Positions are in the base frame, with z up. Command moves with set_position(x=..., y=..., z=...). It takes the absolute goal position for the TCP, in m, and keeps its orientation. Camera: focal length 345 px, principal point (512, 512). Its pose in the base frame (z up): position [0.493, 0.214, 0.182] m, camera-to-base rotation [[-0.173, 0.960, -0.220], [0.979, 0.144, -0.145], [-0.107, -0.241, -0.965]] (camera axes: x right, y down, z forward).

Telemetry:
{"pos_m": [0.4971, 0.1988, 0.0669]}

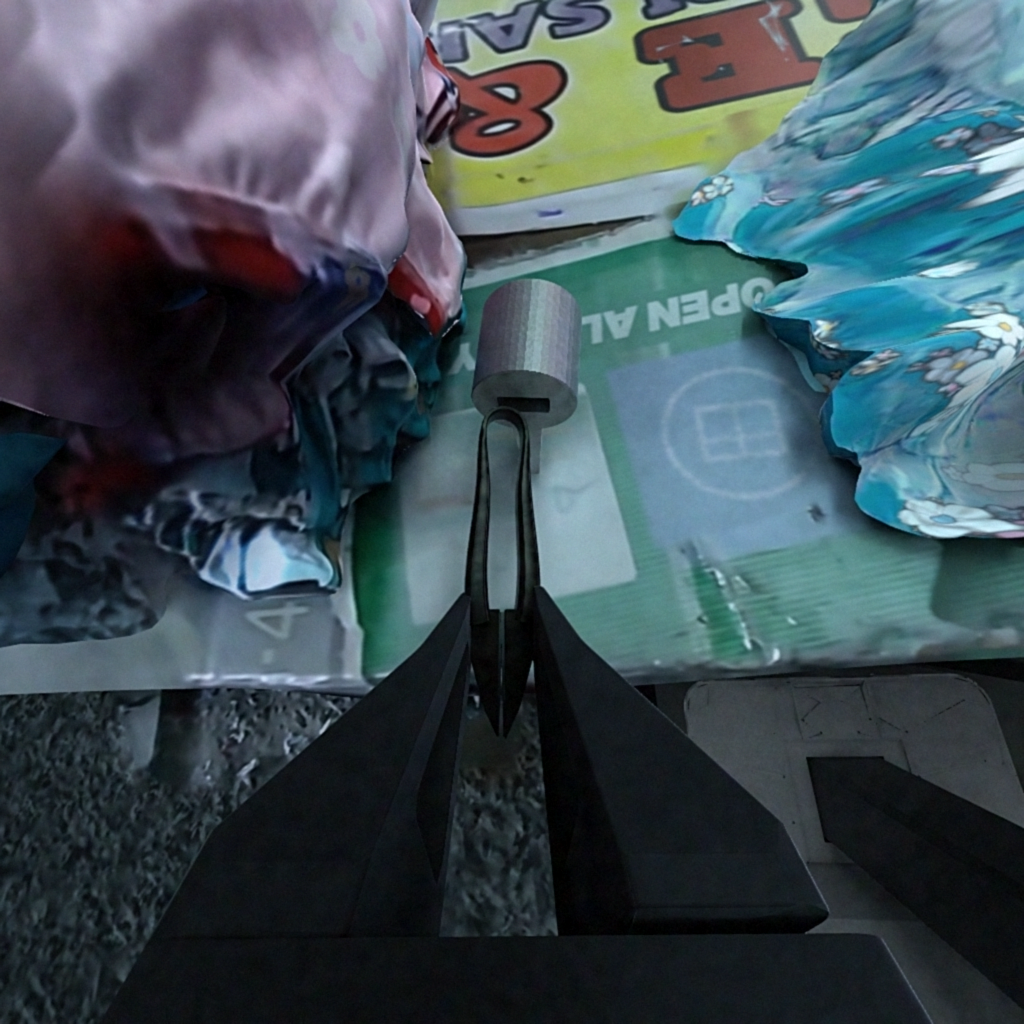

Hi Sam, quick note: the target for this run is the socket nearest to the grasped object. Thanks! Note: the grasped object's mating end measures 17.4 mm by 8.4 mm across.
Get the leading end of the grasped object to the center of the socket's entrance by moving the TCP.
set_position(x=0.4946, y=0.2058, z=0.0680)
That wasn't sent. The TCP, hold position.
set_position(x=0.4971, y=0.1988, z=0.0669)
